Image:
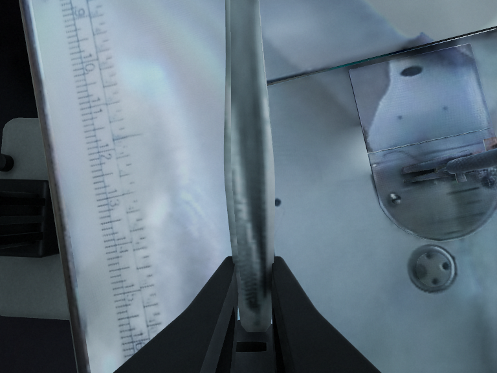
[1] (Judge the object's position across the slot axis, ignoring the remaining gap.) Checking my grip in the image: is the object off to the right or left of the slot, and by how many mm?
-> Right, 3.1 mm
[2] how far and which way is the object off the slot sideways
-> 3.1 mm right
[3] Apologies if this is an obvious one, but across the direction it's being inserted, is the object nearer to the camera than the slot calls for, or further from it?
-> further
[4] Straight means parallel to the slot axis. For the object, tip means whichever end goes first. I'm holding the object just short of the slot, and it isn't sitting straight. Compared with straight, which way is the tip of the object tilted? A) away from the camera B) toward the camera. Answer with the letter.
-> A
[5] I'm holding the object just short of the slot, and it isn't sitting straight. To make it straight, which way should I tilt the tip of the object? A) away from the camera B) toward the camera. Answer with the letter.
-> B
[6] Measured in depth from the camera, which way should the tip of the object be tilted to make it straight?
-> Toward the camera
